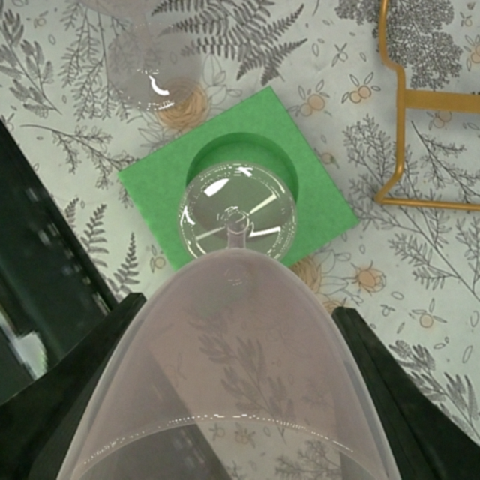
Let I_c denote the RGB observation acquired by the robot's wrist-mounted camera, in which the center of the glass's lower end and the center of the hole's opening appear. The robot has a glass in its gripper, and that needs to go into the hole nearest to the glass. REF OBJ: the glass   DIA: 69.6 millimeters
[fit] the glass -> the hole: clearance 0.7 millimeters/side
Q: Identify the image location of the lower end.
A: (237,220)
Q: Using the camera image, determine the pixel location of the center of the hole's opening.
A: (242,186)
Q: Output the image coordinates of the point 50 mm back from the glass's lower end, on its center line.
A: (236,244)
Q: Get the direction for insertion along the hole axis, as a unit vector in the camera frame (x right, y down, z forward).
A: [-0.02, 0.14, 0.99]
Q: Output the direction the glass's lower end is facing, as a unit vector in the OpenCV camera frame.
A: [0.00, -0.27, 0.96]
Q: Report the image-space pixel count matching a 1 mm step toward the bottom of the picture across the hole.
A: 1.6
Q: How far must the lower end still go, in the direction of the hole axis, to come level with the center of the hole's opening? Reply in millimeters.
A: Hard to tell when looking along the axis: roughly 0 to 28 mm. A side view would settle it.
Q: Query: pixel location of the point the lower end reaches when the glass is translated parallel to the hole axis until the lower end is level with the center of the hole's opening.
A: (236,225)
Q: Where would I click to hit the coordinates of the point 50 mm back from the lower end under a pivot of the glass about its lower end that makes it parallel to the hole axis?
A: (239,201)
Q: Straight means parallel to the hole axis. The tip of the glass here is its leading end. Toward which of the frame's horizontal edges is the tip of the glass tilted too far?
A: Toward the top edge
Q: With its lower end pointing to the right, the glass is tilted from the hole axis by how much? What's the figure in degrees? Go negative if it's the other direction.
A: 1
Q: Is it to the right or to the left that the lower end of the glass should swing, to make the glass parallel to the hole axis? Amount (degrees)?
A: left, 1°
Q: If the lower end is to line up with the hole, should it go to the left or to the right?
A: right
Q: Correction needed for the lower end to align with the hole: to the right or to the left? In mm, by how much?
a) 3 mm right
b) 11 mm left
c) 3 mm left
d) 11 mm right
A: a
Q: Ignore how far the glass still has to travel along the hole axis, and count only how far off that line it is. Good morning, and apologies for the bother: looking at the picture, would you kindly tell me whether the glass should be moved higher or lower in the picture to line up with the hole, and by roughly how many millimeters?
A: Higher, by 25 mm
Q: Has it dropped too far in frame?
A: Yes
